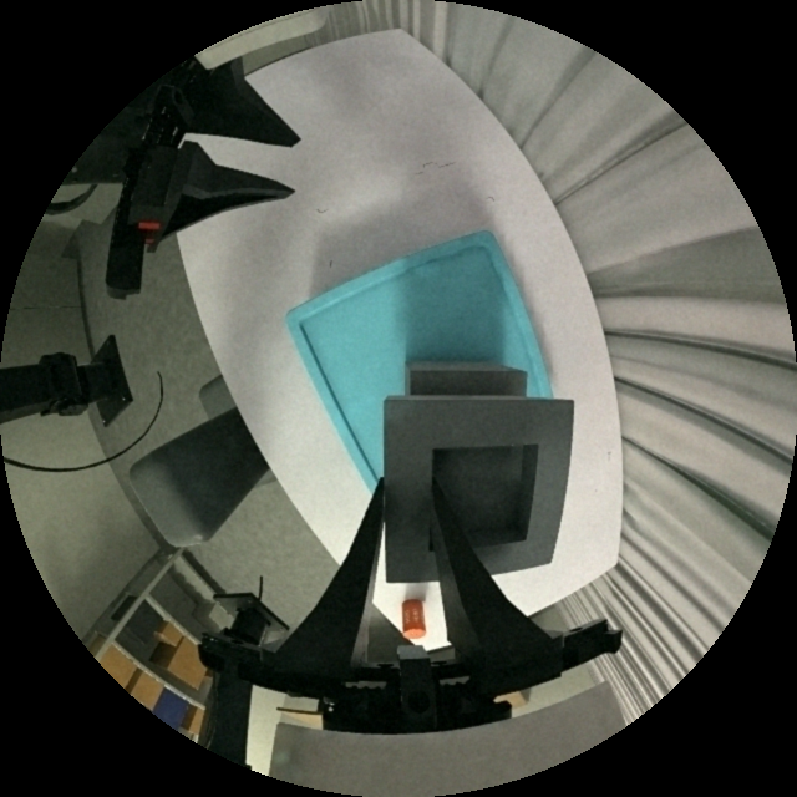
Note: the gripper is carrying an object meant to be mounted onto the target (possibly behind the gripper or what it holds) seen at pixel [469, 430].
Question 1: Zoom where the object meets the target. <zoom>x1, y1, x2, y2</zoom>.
<zoom>290, 330, 600, 640</zoom>
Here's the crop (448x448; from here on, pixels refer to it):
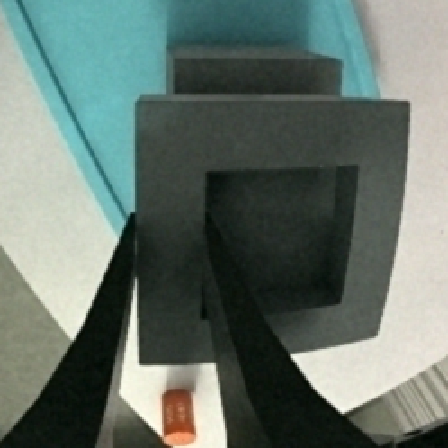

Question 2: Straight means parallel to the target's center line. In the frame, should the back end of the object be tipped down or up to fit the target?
down

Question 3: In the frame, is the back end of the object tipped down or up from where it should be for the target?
up

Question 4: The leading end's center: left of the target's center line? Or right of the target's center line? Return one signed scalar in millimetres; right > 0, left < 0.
-17

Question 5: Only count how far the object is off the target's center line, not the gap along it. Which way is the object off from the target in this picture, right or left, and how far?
Left, 17 mm

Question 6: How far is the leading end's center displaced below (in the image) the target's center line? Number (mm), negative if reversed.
17

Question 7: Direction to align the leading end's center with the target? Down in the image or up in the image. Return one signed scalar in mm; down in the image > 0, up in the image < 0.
-17
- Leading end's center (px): (230, 184)
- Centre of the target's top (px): (259, 145)
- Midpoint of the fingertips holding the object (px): (168, 220)
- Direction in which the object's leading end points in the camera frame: [-0.02, -0.03, 1.00]
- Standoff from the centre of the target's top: 11 mm
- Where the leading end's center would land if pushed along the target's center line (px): (226, 176)
